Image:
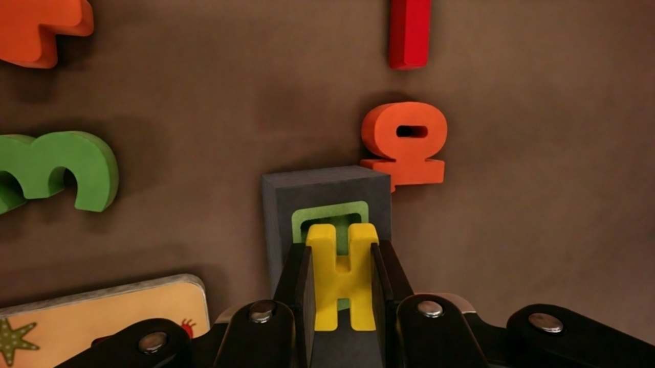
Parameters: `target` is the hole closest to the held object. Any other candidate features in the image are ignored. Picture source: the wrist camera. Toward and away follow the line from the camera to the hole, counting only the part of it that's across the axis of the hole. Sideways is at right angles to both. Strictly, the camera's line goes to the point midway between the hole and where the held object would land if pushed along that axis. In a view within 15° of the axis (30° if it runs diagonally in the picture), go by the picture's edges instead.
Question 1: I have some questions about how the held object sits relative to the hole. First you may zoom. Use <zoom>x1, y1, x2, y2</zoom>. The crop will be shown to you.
<zoom>200, 198, 370, 368</zoom>
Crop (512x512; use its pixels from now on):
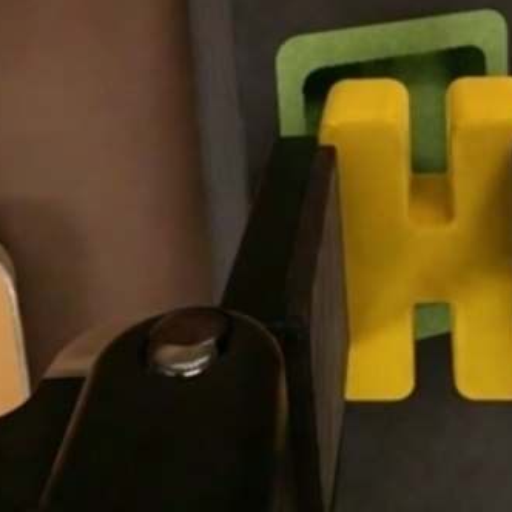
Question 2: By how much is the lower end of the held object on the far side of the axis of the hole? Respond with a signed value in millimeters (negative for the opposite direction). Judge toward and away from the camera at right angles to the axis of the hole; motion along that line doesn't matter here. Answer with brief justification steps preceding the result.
Leading end at (430, 208), hole at (402, 187)
Gap along the axis ≈ 5.9 mm
Pushed straight in, it lands at (411, 189)
Its miss has a component of 7.7 px away from the camera
Scale that way ≈ 7.22 px/mm
Offset = 7.7 / 7.22 = 1.1 mm
So: 1.1
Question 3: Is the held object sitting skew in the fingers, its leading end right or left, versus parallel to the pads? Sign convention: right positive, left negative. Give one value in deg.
0
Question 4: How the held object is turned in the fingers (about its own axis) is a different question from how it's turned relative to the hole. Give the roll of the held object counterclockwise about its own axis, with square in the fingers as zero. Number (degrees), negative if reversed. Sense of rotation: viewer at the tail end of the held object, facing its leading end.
-2
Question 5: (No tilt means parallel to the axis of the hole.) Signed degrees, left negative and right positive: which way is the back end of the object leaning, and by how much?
-18°
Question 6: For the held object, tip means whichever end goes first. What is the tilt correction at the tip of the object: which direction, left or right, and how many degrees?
Left, 18°
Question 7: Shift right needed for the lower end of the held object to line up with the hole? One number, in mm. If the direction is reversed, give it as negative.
-0.5
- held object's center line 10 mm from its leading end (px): (431, 252)
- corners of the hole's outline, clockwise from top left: (301, 70), (485, 42), (492, 291), (318, 333)
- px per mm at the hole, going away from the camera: 7.2
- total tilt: 22 deg
